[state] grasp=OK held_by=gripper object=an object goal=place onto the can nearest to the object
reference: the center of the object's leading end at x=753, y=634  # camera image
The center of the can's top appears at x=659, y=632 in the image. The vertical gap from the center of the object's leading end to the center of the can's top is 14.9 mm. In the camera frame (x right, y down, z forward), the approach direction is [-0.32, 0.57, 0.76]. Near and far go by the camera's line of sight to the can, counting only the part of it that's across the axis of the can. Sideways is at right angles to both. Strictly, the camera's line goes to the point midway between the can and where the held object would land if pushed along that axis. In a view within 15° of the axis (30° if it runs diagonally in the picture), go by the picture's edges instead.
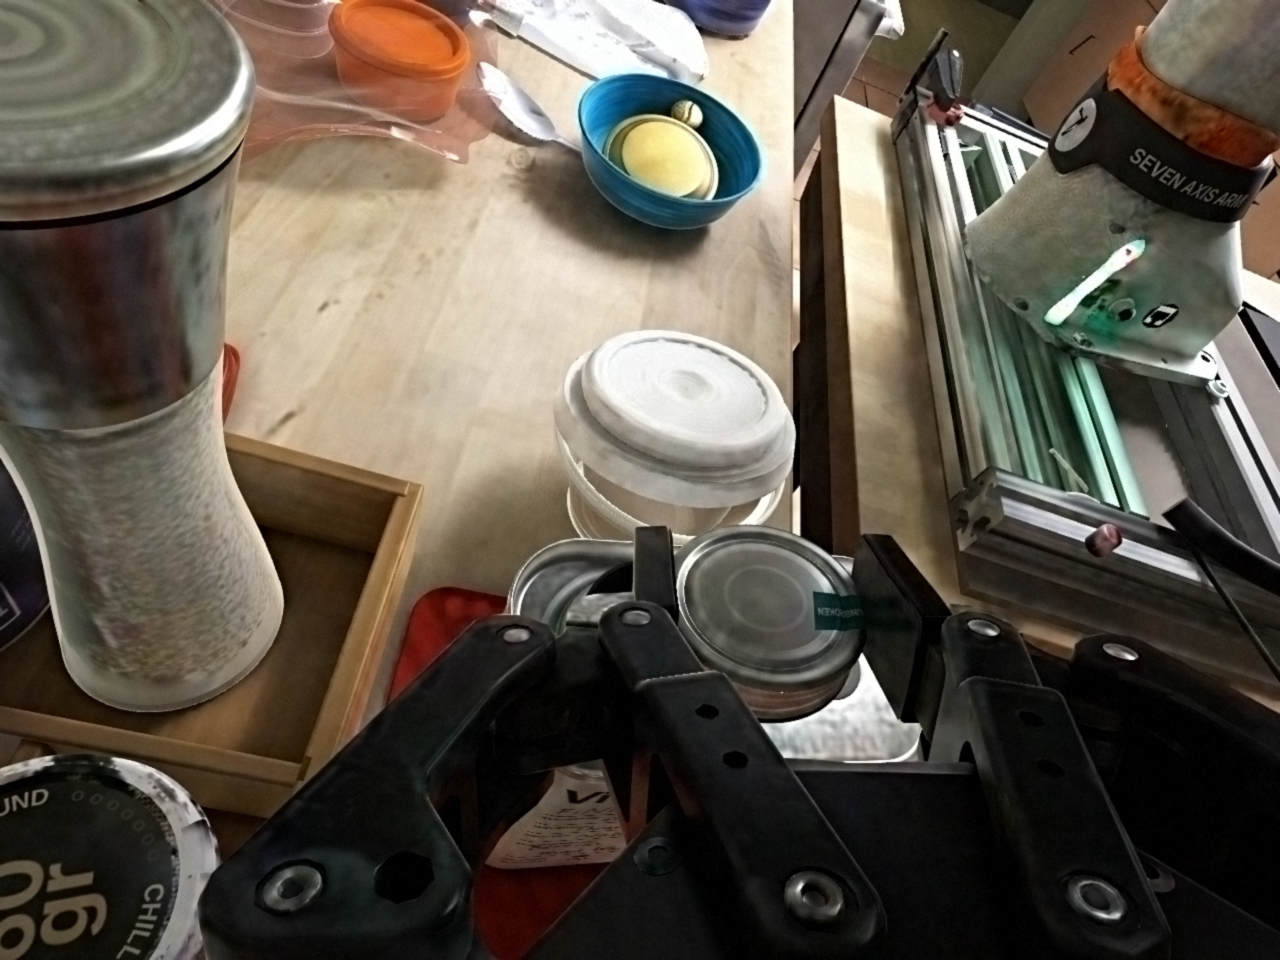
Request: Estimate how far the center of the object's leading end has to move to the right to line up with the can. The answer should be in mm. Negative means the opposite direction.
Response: -15.6
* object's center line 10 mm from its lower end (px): x=762, y=605
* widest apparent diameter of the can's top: 167 px
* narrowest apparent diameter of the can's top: 141 px
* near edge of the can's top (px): x=606, y=687
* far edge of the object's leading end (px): x=800, y=578
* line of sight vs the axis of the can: 32.0 degrees
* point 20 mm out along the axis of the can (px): x=691, y=593
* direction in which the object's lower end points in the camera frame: [-0.10, 0.73, 0.67]
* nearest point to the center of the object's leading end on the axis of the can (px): x=682, y=604
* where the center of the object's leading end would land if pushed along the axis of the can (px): x=726, y=660
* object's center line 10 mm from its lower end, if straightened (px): x=773, y=614
